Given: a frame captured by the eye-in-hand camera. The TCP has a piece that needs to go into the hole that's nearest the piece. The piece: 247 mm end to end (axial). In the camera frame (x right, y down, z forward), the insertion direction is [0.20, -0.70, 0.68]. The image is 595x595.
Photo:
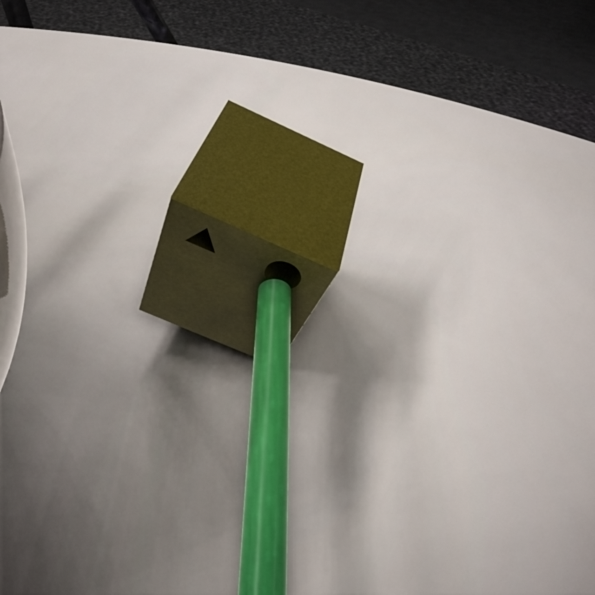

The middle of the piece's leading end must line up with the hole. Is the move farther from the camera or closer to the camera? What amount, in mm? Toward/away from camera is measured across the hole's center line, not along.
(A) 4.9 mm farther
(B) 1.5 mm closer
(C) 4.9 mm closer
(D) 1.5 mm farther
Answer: C
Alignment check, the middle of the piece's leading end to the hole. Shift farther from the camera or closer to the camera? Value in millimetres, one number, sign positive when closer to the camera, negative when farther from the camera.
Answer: 4.9
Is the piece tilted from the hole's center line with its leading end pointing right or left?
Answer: Left
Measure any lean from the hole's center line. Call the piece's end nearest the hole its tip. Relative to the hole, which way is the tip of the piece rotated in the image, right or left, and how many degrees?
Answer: Left, 11 degrees
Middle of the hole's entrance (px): (282, 275)
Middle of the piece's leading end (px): (274, 290)
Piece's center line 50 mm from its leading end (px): (265, 484)
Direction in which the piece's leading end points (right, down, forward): [0.01, -0.74, 0.68]
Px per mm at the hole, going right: 4.2
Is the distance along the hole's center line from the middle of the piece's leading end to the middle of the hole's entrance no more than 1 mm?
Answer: Yes
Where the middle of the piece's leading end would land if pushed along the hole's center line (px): (275, 287)
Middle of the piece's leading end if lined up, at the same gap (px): (281, 278)
